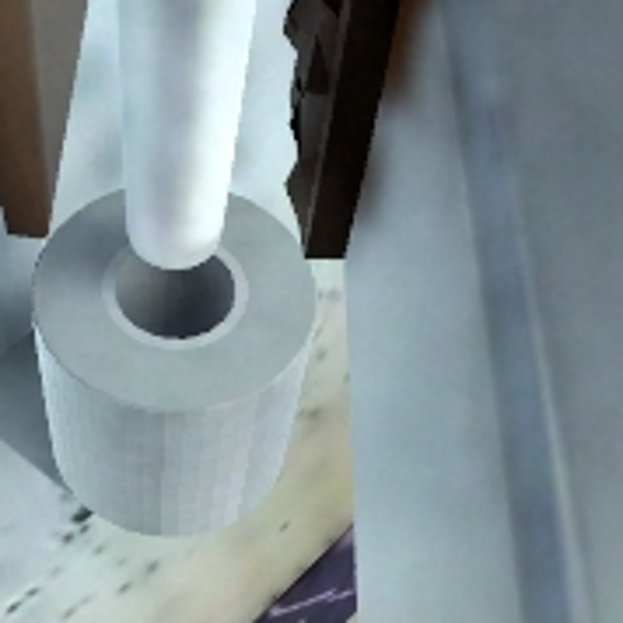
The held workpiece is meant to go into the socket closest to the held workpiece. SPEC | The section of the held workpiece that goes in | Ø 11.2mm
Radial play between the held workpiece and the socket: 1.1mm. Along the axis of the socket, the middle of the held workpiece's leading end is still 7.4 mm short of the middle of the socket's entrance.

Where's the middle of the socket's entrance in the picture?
(175,288)
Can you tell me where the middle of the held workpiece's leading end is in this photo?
(173,237)
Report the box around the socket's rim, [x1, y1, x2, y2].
[114, 241, 235, 339]
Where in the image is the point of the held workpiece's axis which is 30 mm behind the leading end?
(182,62)
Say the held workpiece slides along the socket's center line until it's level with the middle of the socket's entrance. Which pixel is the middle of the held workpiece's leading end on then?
(172,271)
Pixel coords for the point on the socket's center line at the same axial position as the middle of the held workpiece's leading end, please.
(176,254)
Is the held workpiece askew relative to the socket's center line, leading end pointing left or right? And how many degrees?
0 deg
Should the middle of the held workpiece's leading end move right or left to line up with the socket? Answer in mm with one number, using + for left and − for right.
-0.4
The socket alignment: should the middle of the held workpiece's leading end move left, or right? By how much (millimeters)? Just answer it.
right, 0.4 mm
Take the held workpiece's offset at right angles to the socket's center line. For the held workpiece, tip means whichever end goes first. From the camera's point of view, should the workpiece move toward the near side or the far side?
Toward the near side.
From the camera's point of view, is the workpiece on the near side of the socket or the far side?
The far side.
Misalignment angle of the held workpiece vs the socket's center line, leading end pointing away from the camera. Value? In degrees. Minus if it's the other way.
1
